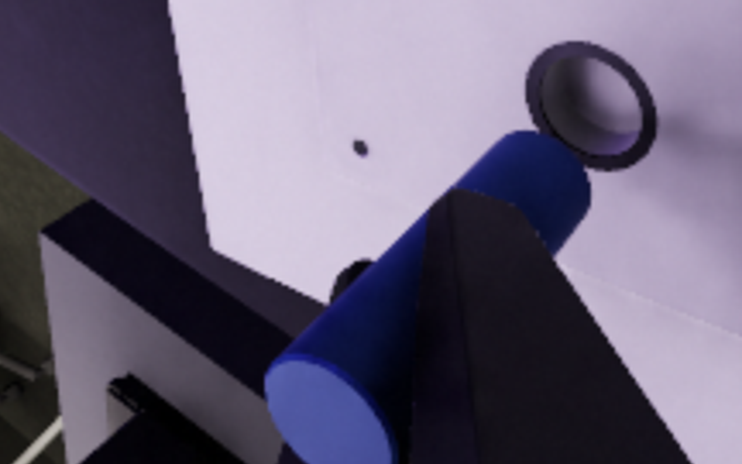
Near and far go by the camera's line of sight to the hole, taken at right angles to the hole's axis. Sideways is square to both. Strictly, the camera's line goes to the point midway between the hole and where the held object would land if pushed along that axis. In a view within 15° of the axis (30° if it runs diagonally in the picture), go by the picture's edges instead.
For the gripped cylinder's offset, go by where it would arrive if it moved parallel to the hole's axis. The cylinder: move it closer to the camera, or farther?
Closer
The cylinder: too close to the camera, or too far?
Too far
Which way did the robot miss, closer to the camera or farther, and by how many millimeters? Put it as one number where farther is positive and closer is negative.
+3.2 mm
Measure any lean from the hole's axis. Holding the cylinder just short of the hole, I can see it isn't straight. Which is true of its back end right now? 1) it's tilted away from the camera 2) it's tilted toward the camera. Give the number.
2
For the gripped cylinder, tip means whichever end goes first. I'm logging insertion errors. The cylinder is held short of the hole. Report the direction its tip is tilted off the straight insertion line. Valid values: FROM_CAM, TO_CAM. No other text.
FROM_CAM
